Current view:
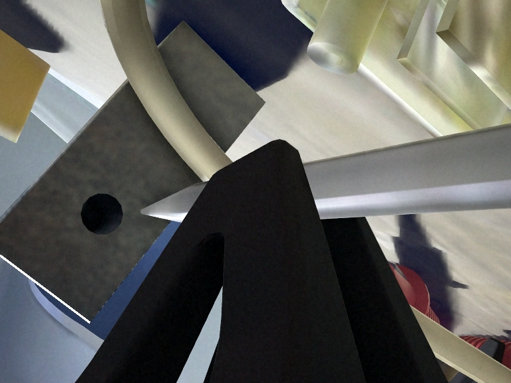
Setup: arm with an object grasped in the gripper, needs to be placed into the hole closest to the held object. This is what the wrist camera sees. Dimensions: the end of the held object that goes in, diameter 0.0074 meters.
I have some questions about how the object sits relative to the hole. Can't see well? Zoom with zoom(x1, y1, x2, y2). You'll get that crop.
zoom(30, 130, 210, 310)
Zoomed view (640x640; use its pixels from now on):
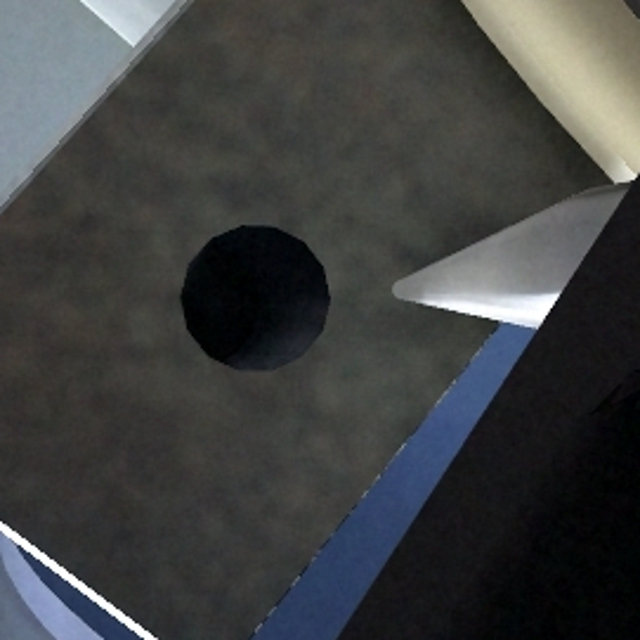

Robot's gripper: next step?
Tilt the object's back end 14° left and 2° down in the image, pivoting on its leading end. Shift the object 5.3 mm left. Then guide it straight in.
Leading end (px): [400, 289]
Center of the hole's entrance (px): [256, 298]
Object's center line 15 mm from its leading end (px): [548, 271]
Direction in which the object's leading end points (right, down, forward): [-0.63, 0.09, 0.77]
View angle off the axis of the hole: 11°

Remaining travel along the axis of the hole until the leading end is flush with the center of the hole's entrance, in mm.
Can't tell exactly when looking along the axis: roughly 8 to 23 mm. A look from the side would help.
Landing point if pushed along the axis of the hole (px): [345, 294]
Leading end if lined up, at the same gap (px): [303, 294]
